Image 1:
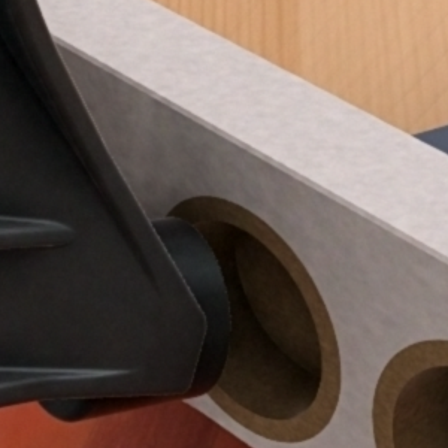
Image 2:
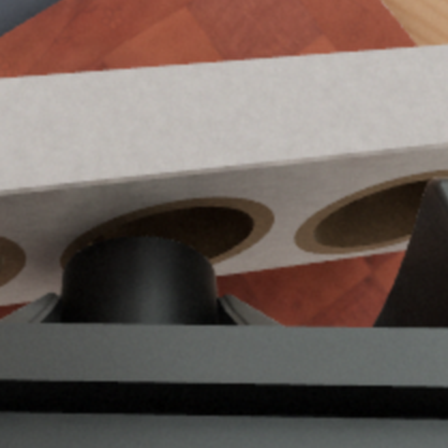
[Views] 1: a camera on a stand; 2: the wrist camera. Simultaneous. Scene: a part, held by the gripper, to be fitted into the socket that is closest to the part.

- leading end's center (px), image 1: (183, 306)
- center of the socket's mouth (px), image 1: (243, 321)
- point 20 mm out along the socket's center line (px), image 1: (148, 374)
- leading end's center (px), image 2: (138, 277)
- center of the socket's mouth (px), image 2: (168, 243)
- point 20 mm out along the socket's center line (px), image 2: (192, 354)
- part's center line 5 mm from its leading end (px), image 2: (139, 303)
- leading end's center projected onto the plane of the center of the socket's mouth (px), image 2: (132, 245)
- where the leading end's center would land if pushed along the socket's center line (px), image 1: (211, 291)

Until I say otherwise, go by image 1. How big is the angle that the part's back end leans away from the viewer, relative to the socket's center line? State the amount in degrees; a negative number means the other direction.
+2

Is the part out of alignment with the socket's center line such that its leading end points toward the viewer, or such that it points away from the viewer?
toward

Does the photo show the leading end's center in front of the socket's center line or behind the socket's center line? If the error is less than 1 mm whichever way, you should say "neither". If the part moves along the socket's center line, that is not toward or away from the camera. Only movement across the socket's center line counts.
behind

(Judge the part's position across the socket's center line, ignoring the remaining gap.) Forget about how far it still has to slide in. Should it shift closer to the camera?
Yes

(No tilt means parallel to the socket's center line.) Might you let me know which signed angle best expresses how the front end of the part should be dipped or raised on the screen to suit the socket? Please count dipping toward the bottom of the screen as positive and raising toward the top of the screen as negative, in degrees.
-16°

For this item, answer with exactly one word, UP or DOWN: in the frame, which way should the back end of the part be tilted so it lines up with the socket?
DOWN

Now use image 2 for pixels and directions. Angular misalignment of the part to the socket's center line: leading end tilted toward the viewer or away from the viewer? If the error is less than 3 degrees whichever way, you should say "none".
away

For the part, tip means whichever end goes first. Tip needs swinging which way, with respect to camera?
Toward the camera.
